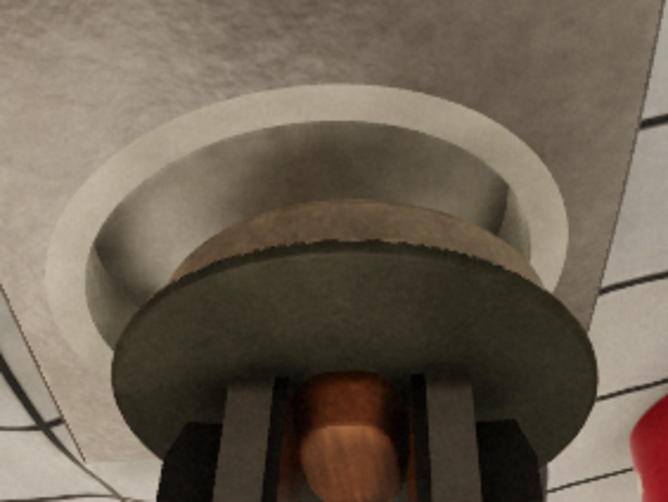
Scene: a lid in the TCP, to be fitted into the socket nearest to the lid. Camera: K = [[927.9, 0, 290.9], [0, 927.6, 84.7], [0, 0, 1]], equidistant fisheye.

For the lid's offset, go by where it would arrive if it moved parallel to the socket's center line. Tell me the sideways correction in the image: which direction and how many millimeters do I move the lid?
Left, 4.9 mm
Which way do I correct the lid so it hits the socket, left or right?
left
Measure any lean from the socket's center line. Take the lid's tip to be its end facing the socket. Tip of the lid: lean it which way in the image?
Left
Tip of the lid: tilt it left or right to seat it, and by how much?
Left by 8.6°
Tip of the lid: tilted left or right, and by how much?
Right by 8.6°
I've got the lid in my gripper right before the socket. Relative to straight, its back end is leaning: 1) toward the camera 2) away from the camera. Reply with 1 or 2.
1
